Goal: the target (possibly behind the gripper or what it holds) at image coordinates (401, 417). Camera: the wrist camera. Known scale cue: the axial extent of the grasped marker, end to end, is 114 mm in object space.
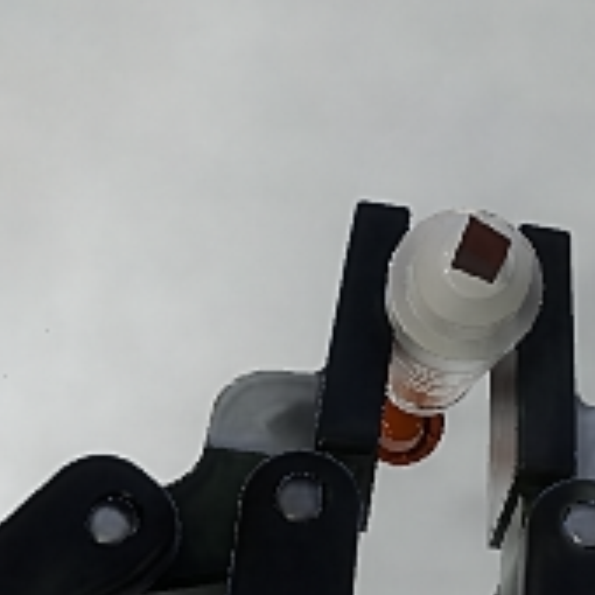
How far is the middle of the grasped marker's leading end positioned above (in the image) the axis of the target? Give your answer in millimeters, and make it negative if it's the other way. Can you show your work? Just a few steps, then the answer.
Lower end at x=424, y=369, target at x=401, y=417
Gap along the axis ≈ 5.7 mm
Pushed straight on, it lands at x=422, y=373
Its miss has a component of 44.7 px toward the top of the picture
Scale that way ≈ 4.98 px/mm
Offset = 44.7 / 4.98 = 9.0 mm
Answer: 9.0
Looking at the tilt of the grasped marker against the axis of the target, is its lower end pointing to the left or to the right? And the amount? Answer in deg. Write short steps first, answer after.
Lower end at x=424, y=369
50 mm back along its center line: x=441, y=335
If it were straight, that would be at x=448, y=313
The difference has a component of 6.7 px to the left
At about 6.76 px/mm, that's 6.7 / 6.76 = 1.0 mm
Its back end leans asin(1.0 / 50) = 1° that way, so its lower end points to the right
Answer: 1° right
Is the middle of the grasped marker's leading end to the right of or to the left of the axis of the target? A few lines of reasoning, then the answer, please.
Lower end at x=424, y=369, target at x=401, y=417
Gap along the axis ≈ 5.7 mm
Pushed straight on, it lands at x=422, y=373
Its miss has a component of 20.1 px to the right
Scale that way ≈ 5.06 px/mm
Offset = 20.1 / 5.06 = 4.0 mm
Answer: right
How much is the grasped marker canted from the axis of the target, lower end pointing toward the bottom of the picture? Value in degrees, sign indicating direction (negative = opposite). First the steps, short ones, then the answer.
Lower end at x=424, y=369
50 mm back along its center line: x=441, y=335
If it were straight, that would be at x=448, y=313
The difference has a component of 22.0 px toward the bottom of the picture
At about 6.61 px/mm, that's 22.0 / 6.61 = 3.3 mm
Its back end leans asin(3.3 / 50) = 4° that way, so its lower end points toward the top of the picture
Answer: -4
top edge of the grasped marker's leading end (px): x=425, y=323
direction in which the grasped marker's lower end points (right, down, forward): [-0.13, 0.29, 0.95]
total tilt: 4°
